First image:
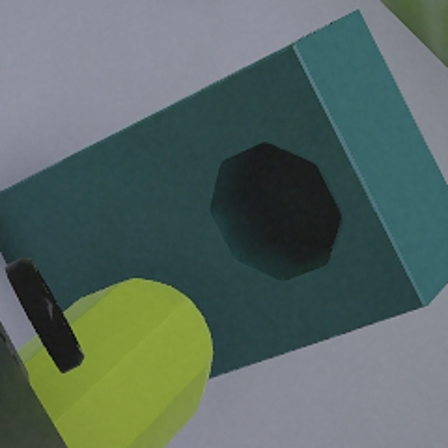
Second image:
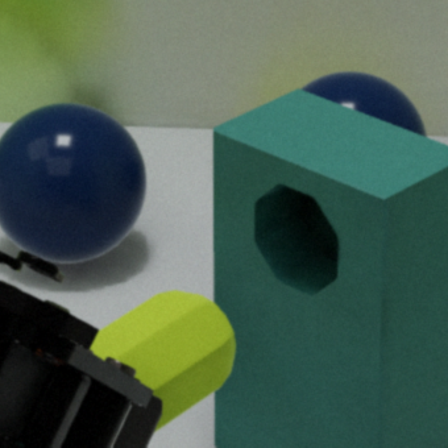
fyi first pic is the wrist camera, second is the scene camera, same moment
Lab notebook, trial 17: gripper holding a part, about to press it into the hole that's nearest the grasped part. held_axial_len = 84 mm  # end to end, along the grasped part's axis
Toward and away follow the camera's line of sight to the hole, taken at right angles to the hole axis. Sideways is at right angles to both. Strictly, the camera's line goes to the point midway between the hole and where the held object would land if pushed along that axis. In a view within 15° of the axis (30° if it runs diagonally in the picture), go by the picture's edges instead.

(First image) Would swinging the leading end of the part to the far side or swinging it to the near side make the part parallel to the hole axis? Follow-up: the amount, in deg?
3 degrees to the far side

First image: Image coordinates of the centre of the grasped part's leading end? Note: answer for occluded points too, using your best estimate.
[164, 329]

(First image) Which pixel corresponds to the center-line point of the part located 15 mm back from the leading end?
[101, 389]

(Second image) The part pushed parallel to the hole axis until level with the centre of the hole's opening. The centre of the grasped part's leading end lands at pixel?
[314, 272]

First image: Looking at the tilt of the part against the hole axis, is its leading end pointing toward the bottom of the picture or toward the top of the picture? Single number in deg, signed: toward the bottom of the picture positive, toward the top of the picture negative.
-3

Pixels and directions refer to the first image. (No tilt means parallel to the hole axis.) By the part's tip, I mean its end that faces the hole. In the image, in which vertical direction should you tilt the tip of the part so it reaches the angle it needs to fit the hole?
Down

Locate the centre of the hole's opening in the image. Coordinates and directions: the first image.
[273, 212]

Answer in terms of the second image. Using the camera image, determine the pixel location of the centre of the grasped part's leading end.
[205, 330]

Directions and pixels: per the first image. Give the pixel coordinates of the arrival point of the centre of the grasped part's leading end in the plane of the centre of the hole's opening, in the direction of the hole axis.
[262, 251]

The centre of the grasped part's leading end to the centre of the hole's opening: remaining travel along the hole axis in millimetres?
28.1 mm

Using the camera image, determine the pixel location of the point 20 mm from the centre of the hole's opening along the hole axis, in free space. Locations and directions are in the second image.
[218, 279]

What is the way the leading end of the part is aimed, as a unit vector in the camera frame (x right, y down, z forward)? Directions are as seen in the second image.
[0.64, -0.37, 0.68]

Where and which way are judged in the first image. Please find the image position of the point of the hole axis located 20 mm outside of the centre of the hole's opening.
[206, 263]

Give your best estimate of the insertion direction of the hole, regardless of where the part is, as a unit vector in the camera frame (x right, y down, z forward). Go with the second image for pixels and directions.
[0.69, -0.32, 0.65]

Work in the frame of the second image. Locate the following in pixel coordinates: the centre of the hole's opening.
[295, 239]

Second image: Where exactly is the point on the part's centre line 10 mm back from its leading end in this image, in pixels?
[167, 355]

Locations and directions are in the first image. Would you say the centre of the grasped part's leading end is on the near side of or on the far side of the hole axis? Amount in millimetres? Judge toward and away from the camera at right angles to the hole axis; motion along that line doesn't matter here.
5.7 mm to the far side

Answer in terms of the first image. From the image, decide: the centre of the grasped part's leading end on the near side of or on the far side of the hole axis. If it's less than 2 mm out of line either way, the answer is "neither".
far side
